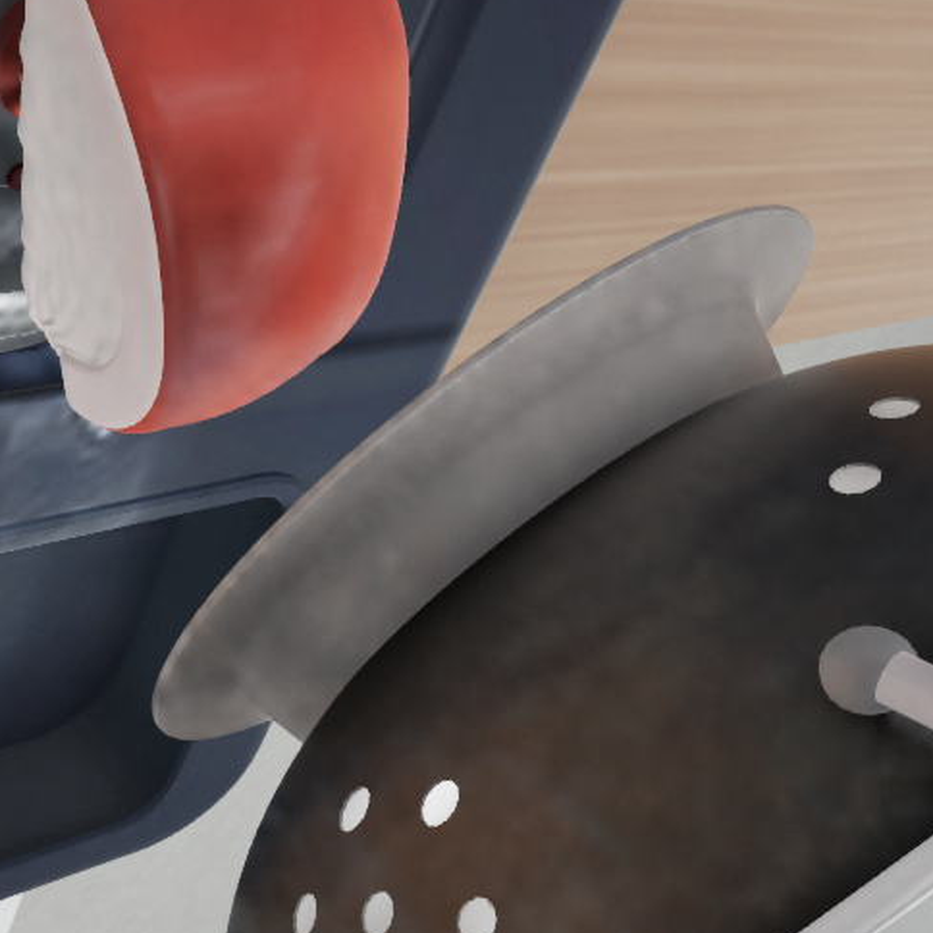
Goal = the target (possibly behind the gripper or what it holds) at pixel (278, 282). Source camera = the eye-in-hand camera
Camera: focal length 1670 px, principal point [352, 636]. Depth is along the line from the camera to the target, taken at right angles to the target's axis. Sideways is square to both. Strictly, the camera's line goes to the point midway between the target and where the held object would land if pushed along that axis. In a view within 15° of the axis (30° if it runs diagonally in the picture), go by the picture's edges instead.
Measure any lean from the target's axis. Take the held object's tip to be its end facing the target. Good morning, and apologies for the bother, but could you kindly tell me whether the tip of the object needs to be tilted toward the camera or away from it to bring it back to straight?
Away

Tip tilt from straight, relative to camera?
13° toward the camera.

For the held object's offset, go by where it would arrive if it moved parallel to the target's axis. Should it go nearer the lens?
No

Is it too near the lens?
Yes

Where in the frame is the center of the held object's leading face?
[481, 489]

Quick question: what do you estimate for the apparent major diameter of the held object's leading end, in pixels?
818 px

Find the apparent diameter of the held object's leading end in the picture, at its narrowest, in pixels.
202 px

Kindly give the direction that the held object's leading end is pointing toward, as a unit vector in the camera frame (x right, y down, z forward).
[-0.58, -0.79, 0.22]

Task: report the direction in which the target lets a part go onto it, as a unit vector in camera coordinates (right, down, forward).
[-0.58, -0.68, 0.44]

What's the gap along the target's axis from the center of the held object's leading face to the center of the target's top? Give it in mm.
34 mm

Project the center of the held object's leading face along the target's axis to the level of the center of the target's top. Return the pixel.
[235, 232]
